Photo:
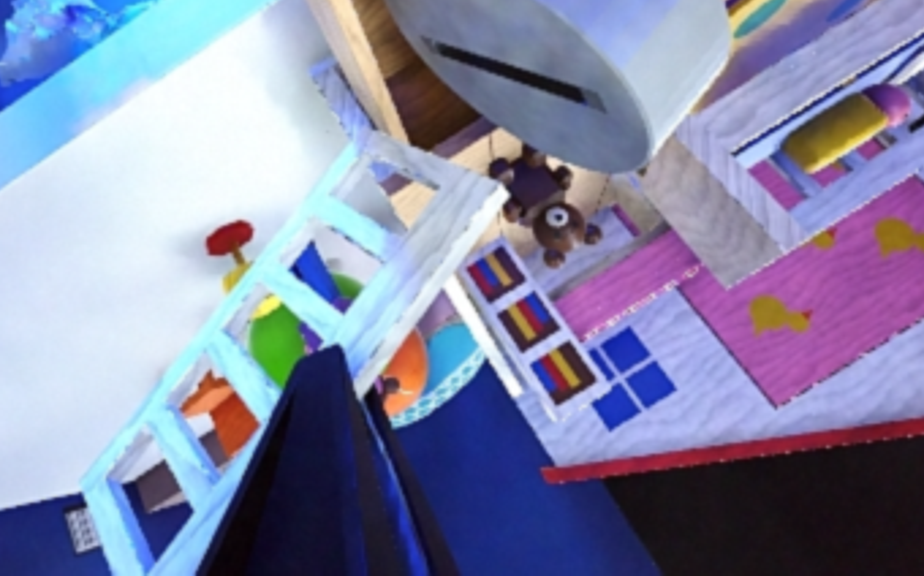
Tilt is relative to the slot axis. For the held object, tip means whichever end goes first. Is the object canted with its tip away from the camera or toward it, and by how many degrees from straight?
Tip away from the camera, 3°
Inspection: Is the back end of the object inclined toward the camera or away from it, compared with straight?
The back end is inclined 3° toward the camera.
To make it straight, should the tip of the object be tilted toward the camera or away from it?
The tip should be tilted 3° toward the camera.
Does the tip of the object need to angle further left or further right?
Further right
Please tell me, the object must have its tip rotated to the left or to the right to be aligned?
To the right.
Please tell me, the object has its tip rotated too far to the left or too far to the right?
Too far to the left.
